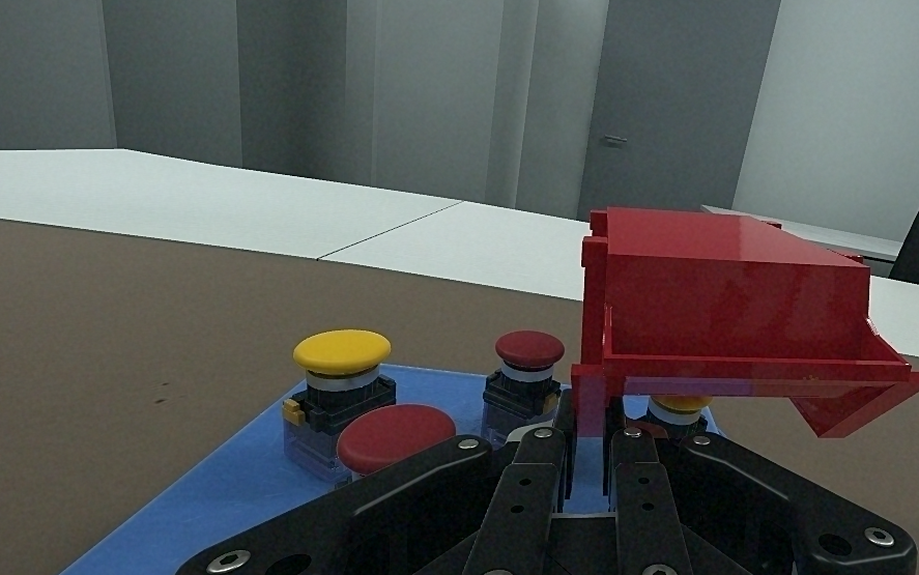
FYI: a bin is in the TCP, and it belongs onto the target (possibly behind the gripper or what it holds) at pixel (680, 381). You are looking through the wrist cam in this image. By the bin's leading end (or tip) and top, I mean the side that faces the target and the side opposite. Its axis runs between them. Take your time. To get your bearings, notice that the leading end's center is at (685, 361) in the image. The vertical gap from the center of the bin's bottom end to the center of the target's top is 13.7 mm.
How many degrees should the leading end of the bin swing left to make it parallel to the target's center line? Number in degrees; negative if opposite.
7
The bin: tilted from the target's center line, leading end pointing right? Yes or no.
Yes
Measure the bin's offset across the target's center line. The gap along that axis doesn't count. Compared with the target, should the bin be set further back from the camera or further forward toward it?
Further back
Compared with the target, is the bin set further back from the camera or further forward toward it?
Further forward
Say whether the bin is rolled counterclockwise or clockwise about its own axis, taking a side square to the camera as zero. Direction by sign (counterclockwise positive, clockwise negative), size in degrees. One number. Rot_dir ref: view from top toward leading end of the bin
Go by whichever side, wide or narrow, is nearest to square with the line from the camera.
12
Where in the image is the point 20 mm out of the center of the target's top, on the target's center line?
(687, 349)
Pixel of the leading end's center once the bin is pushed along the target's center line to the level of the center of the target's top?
(680, 383)
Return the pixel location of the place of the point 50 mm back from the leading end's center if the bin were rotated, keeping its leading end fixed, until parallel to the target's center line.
(705, 275)
